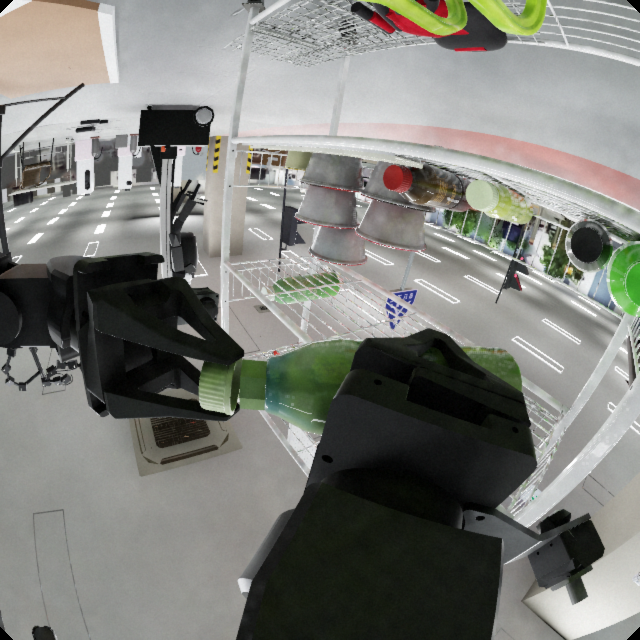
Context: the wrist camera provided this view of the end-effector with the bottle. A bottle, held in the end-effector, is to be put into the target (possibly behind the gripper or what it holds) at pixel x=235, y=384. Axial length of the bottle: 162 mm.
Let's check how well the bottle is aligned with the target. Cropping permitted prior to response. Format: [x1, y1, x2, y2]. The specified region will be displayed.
[220, 300, 410, 490]
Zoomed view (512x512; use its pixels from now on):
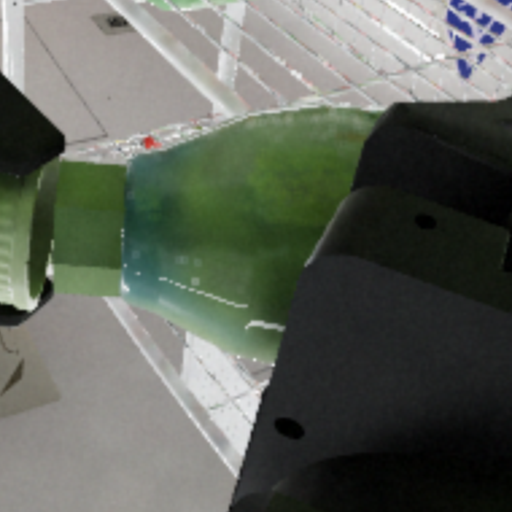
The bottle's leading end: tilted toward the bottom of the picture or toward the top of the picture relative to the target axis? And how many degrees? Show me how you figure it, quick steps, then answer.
Leading end at (58, 222)
30 mm back along its center line: (216, 232)
If it were straight, that would be at (216, 243)
The difference has a component of 11.0 px toward the top of the picture
At about 5.23 px/mm, that's 11.0 / 5.23 = 2.1 mm
Its tail end leans asin(2.1 / 30) = 4° that way, so its leading end points toward the bottom of the picture
=> down, 4°
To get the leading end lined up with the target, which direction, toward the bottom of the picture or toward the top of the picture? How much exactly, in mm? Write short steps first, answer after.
Leading end at (58, 222), target at (42, 227)
Gap along the axis ≈ 3.2 mm
Pushed straight in, it lands at (42, 219)
Its miss has a component of 8.2 px toward the top of the picture
Scale that way ≈ 5.22 px/mm
Offset = 8.2 / 5.22 = 1.6 mm
=> down, 1.6 mm
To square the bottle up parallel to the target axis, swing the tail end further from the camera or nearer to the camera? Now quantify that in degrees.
nearer, 4°
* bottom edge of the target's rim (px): (33, 300)
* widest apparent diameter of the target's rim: 146 px
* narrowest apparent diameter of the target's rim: 24 px
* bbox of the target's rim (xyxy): [26, 155, 57, 300]
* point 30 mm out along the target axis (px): (197, 249)
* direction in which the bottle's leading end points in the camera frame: [-0.98, -0.08, -0.16]
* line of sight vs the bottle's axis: 86°
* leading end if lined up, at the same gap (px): (59, 230)
